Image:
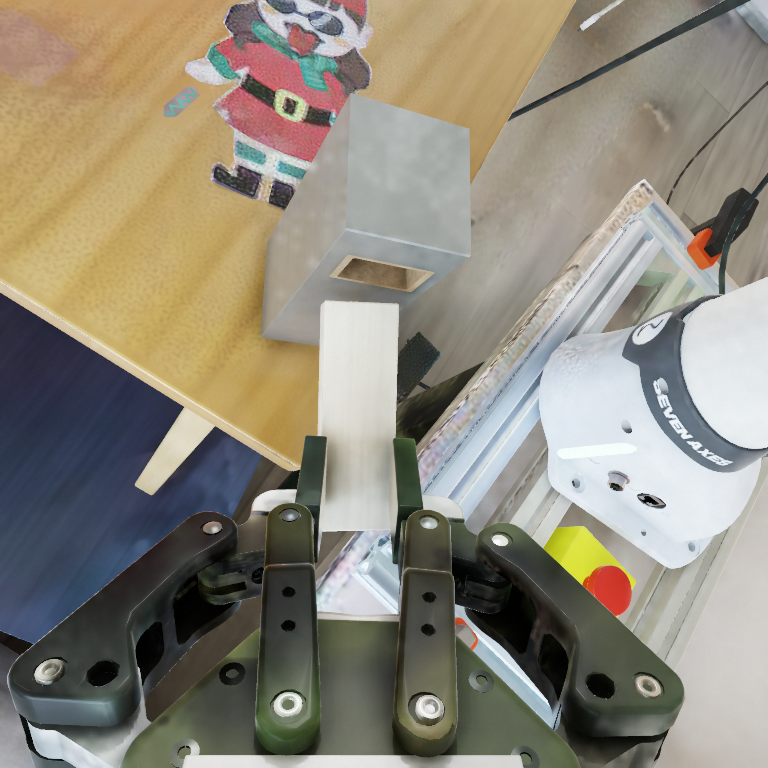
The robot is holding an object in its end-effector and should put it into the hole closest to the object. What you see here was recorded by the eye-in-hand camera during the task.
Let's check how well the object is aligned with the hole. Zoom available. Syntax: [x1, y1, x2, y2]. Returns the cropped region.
[130, 210, 530, 610]
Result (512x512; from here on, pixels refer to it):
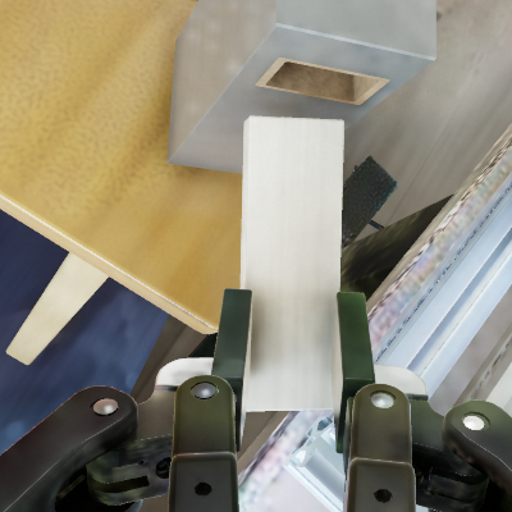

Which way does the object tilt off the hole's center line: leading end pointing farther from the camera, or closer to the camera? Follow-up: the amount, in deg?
16° closer

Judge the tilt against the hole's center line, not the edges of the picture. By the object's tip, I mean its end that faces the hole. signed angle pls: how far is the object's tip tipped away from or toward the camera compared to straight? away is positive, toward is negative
-16°

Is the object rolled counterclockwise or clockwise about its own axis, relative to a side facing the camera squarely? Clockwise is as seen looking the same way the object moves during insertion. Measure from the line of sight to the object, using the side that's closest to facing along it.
Clockwise

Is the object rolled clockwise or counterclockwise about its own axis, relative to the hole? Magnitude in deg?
12° counterclockwise

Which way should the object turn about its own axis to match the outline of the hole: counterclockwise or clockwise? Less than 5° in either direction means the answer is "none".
Clockwise

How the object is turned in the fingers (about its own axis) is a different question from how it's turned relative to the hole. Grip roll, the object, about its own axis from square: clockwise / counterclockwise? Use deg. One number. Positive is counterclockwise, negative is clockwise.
-7

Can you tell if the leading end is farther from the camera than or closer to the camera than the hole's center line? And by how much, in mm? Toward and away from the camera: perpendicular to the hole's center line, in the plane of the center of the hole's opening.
8 mm farther

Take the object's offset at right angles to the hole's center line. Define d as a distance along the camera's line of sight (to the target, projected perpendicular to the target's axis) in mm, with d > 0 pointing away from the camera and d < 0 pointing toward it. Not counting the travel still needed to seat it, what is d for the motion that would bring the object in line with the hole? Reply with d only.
-8

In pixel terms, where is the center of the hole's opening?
(322, 82)

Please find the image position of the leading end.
(293, 120)

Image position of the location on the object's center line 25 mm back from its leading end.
(290, 215)

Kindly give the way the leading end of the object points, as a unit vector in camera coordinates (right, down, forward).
[0.03, -1.00, -0.03]

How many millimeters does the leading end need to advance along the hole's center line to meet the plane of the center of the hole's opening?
7 mm

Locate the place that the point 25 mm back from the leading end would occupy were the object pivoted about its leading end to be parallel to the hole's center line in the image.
(290, 212)

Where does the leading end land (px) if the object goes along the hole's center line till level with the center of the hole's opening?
(294, 93)
